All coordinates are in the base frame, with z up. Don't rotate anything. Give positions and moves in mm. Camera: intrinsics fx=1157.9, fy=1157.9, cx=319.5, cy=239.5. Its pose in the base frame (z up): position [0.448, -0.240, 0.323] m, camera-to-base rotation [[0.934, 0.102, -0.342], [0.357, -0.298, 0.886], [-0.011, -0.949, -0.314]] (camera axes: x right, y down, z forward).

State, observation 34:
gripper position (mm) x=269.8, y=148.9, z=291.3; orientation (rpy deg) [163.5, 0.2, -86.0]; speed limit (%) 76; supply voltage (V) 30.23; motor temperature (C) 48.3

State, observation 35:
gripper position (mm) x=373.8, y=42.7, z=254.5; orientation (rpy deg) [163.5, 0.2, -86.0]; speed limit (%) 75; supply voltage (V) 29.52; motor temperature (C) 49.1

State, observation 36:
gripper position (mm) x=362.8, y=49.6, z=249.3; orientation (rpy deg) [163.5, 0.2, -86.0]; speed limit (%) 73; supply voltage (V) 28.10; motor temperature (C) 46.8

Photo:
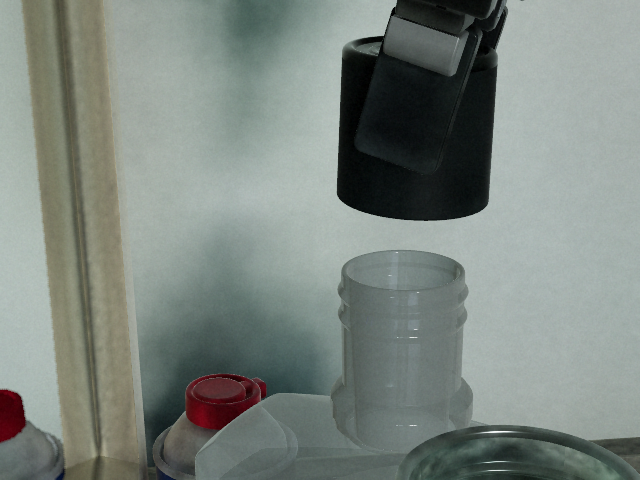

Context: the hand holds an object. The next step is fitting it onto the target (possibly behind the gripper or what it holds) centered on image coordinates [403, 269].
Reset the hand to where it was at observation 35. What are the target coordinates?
x=373.8, y=42.7, z=254.5

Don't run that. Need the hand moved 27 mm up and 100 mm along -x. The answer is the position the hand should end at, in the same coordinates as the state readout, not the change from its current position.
x=262.8, y=49.6, z=276.3

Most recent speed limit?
73%
